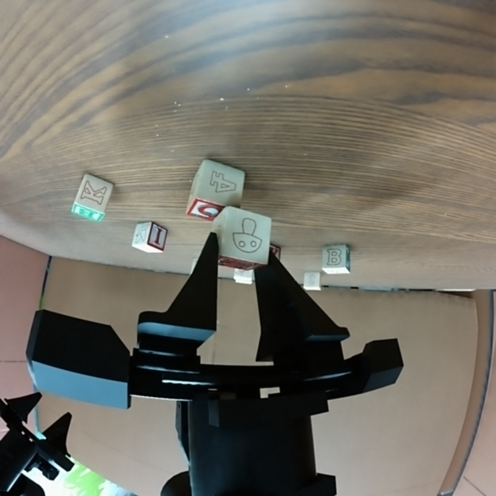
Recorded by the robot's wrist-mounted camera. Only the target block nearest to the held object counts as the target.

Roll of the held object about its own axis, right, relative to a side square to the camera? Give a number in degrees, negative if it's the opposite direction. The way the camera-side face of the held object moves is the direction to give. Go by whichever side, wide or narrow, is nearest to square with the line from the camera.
+20
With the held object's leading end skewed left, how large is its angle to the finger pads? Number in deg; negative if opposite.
0
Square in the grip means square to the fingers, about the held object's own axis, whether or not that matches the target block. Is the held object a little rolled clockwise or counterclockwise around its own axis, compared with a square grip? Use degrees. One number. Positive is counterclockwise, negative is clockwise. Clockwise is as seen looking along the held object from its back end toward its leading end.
0
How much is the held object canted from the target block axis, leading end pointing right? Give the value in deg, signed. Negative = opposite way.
0
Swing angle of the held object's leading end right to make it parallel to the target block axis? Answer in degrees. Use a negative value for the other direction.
0
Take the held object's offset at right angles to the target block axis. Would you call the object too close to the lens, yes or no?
Yes
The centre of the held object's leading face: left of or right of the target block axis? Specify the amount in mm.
20.1 mm right
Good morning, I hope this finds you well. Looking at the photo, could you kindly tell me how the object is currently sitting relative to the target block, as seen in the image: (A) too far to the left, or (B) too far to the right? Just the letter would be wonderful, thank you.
B
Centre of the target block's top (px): x=211, y=212
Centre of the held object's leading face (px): x=241, y=218
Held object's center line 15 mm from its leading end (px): x=238, y=240
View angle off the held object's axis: 68°
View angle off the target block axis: 67°
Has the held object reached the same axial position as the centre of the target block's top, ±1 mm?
No
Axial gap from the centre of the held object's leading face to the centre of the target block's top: 3.1 mm
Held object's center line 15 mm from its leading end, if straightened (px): x=238, y=240
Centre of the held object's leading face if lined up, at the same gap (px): x=210, y=216
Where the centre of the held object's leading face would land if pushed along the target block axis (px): x=241, y=214
